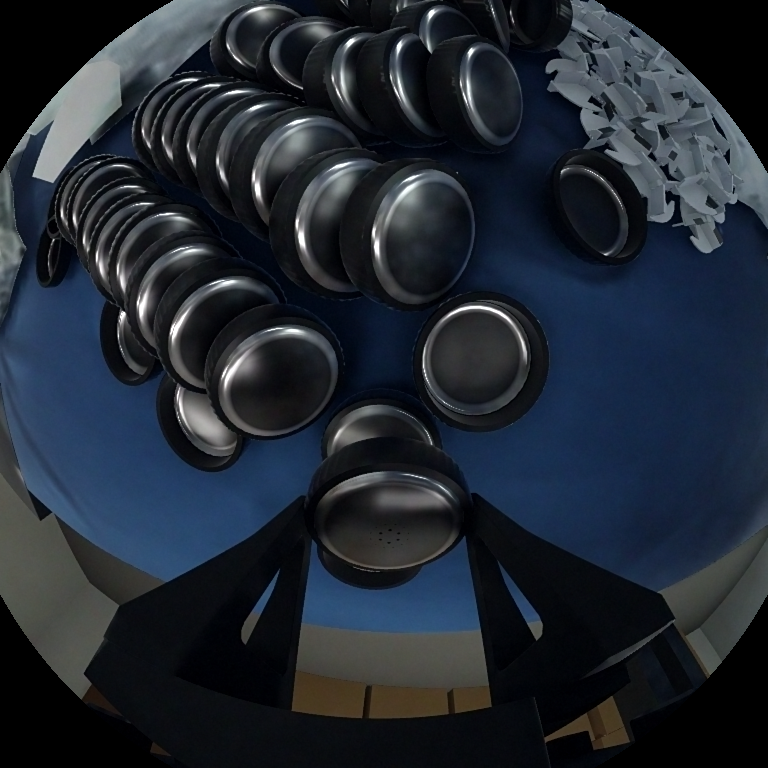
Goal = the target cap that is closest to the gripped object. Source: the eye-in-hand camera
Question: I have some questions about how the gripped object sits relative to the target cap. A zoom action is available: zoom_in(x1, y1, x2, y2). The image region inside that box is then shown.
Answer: zoom_in(280, 410, 490, 620)
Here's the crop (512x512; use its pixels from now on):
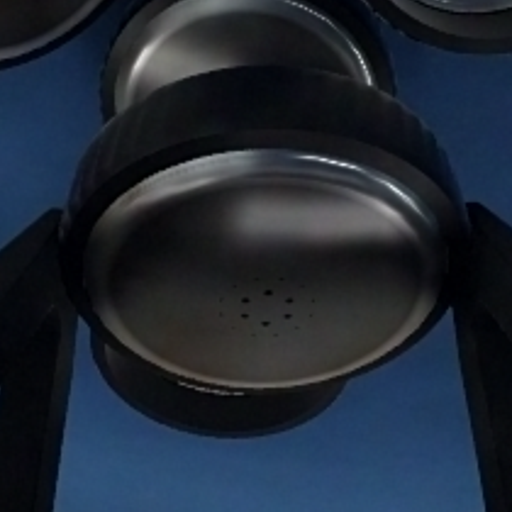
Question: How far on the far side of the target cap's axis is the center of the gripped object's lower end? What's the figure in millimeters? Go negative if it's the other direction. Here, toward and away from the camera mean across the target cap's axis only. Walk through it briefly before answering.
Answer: Leading end at (263, 224), target cap at (244, 122)
Gap along the axis ≈ 27.7 mm
Pushed straight on, it lands at (269, 134)
Its miss has a component of 9.2 px away from the camera
Scale that way ≈ 4.82 px/mm
Offset = 9.2 / 4.82 = 1.9 mm
=> 1.9
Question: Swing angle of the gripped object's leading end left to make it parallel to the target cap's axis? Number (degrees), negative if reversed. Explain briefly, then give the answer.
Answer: Leading end at (263, 224)
10 mm back along its center line: (265, 273)
If it were straight, that would be at (260, 266)
The difference has a component of 5.9 px right
At about 7.36 px/mm, that's 5.9 / 7.36 = 0.8 mm
Its back end leans asin(0.8 / 10) = 5° that way, so its leading end points left
=> -5
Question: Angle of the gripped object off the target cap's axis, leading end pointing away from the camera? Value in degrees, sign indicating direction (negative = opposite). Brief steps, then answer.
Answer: Leading end at (263, 224)
10 mm back along its center line: (265, 273)
If it were straight, that would be at (260, 266)
The difference has a component of 7.0 px away from the camera
At about 5.47 px/mm, that's 7.0 / 5.47 = 1.3 mm
Its back end leans asin(1.3 / 10) = 7° that way, so its leading end points toward the camera
=> -7
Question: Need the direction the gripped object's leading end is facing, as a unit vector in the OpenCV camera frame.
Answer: [-0.02, -0.37, 0.93]
